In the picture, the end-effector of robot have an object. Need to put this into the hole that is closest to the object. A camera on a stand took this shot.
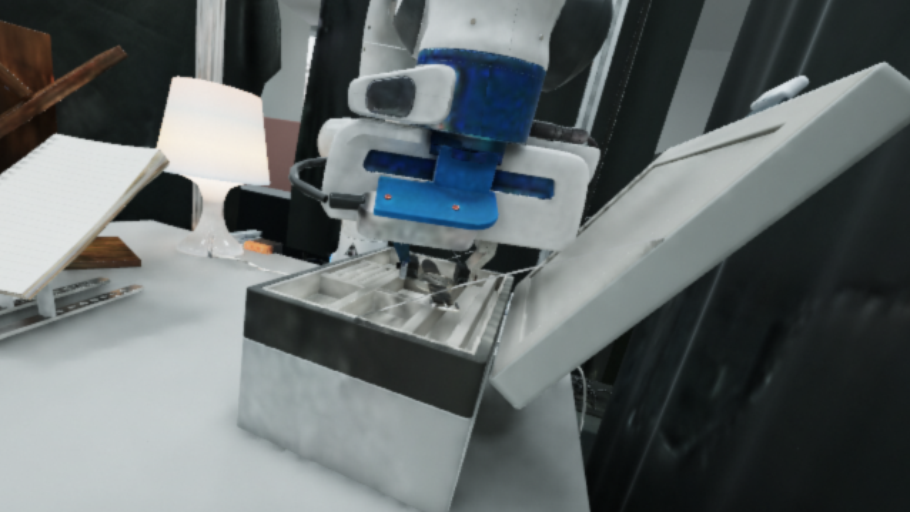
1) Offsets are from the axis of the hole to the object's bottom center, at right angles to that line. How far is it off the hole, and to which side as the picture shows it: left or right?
15.3 mm to the right
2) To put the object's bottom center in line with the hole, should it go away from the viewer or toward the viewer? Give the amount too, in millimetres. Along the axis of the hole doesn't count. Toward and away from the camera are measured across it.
Can't tell exactly from this view: somewhere between 1.0 mm away and 21.0 mm away. I'd look again from closer, or from another side.
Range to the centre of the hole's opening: 33.4 cm
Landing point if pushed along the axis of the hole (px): (432, 290)
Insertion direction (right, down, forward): [-0.17, 0.95, 0.25]
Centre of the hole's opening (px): (416, 285)
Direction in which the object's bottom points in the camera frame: [-0.16, 0.95, 0.27]
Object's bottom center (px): (433, 287)
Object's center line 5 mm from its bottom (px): (434, 281)
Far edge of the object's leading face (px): (434, 281)
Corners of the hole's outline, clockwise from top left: (378, 287), (405, 272), (448, 283), (429, 301)
